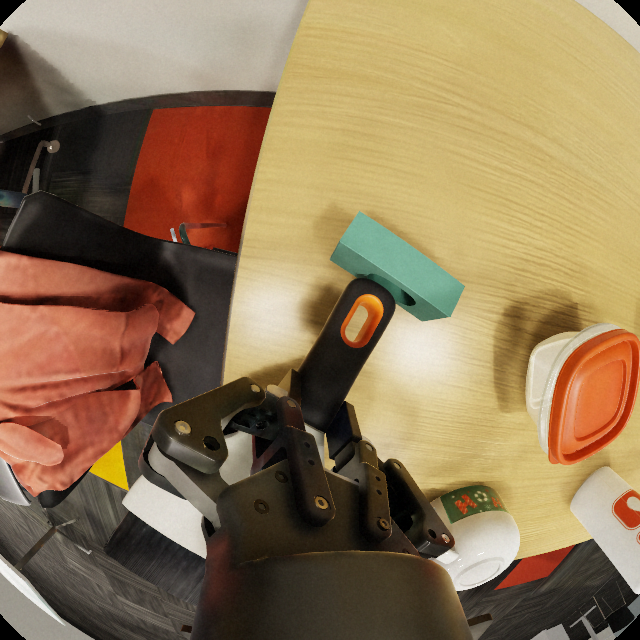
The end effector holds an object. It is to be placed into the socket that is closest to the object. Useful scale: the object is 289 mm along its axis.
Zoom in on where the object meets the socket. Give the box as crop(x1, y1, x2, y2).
crop(250, 210, 500, 460)
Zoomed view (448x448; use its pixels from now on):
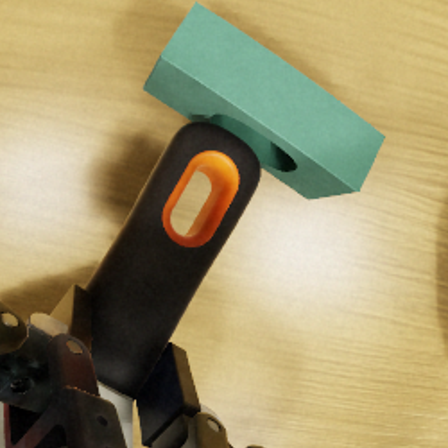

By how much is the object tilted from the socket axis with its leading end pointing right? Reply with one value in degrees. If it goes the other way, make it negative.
0

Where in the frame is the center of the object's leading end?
x=230, y=137

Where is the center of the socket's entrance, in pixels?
x=253, y=143

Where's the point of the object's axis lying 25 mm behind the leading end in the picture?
x=197, y=192

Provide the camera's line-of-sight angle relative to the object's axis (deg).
71

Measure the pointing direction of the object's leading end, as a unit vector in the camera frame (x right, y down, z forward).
[0.53, -0.84, 0.13]

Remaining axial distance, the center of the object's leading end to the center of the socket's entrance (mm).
1.8 mm

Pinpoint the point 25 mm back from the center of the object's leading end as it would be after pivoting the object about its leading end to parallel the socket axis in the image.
x=197, y=192

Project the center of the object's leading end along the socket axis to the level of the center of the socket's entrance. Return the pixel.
x=232, y=133
